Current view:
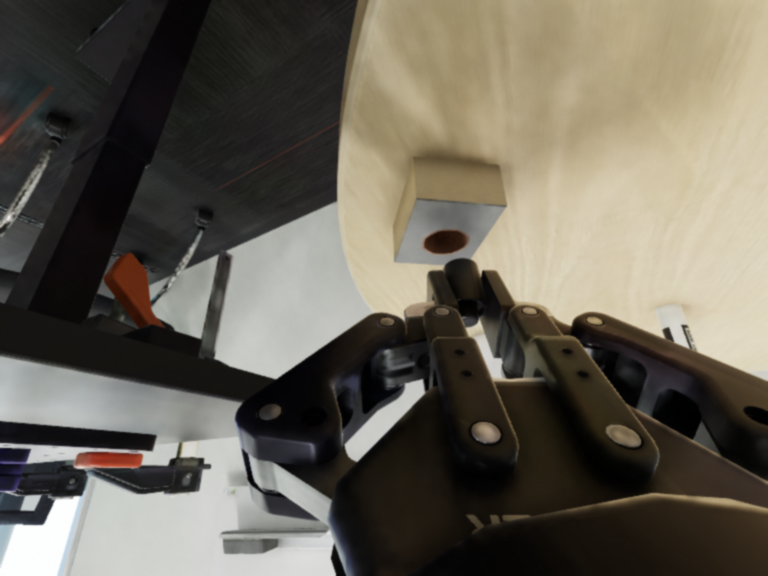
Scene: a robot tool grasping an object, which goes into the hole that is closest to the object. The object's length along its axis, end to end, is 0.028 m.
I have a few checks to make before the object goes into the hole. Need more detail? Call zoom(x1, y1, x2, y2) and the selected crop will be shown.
zoom(400, 200, 560, 360)
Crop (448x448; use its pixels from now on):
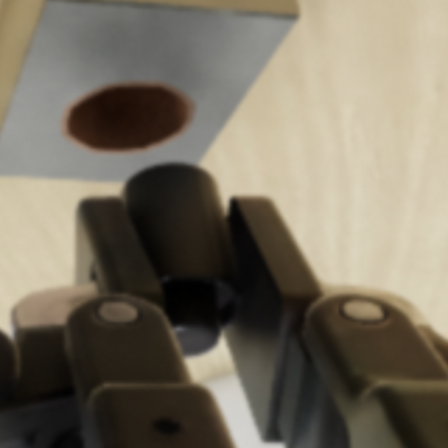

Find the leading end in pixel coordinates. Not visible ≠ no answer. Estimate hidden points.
(168, 193)

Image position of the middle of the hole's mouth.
(127, 119)

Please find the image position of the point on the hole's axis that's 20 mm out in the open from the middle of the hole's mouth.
(138, 224)

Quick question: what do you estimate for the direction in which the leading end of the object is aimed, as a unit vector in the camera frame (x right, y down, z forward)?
[0.02, -0.80, 0.60]

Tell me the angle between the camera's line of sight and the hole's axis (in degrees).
57.9

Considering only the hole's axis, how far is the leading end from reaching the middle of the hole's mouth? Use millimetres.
15.2 mm

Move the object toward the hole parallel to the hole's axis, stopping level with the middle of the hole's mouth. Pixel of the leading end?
(158, 114)

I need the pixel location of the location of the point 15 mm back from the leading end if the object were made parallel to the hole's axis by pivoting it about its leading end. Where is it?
(178, 278)

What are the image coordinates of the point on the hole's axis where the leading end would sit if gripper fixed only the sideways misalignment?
(135, 198)

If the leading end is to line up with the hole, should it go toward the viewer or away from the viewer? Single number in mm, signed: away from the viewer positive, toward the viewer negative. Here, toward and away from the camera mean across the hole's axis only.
0.4

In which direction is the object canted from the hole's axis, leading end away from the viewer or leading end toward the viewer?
Away

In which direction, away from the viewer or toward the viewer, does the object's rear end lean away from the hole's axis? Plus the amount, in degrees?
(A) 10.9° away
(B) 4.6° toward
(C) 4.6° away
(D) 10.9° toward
D
